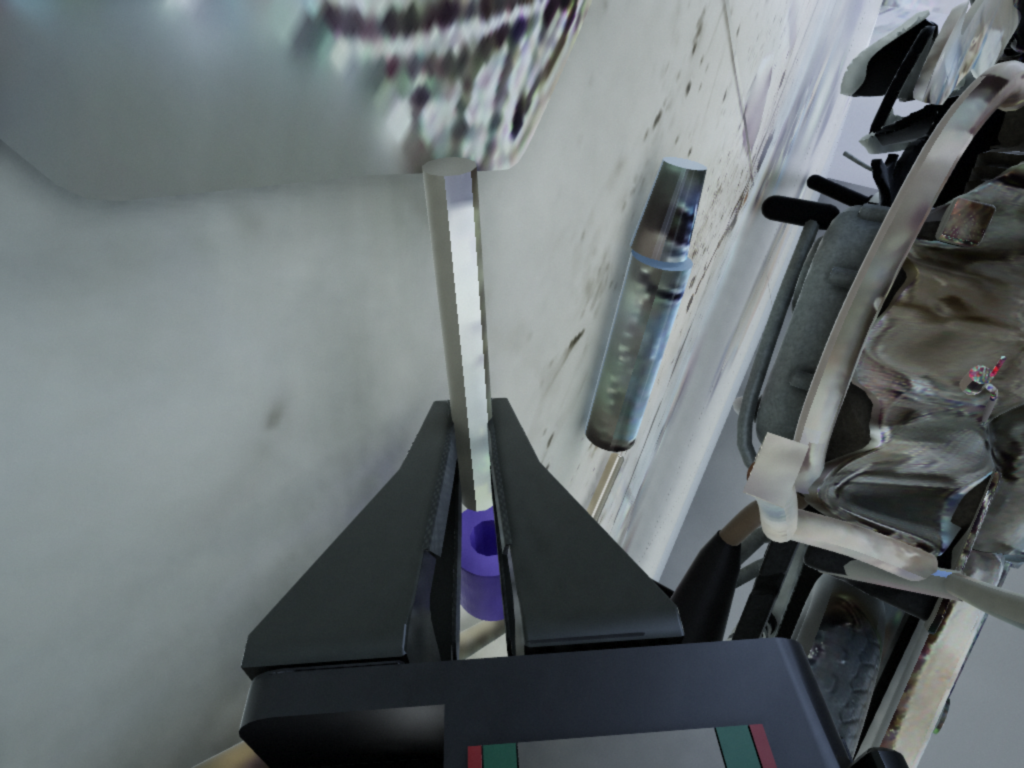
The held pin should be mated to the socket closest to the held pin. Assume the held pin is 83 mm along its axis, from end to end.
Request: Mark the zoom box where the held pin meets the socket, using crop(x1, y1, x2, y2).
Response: crop(380, 390, 580, 590)
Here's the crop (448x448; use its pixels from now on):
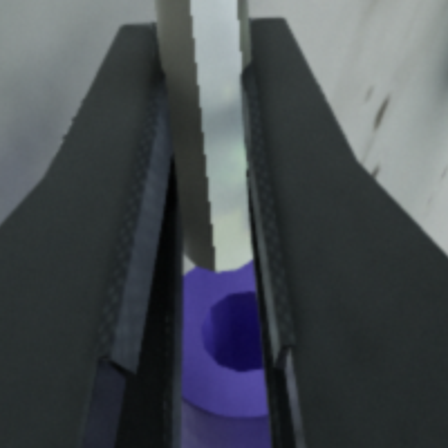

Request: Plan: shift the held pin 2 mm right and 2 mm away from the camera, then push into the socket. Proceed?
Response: No. That move goes the wrong way. Swing the held pin's rear end 8° towards the camera, pivoting on its leading end. Shift the held pin 2 mm right and 2 mm towards the camera. Then push it straight in.

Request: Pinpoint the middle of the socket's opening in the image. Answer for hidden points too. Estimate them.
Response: (245, 330)

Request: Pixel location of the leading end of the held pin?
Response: (222, 239)

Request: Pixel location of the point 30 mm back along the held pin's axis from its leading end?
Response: (203, 40)

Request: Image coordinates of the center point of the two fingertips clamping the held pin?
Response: (207, 61)

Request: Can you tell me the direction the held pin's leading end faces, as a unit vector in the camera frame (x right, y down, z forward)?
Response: [0.03, 0.78, 0.63]

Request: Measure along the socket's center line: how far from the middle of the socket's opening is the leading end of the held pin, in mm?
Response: 16 mm
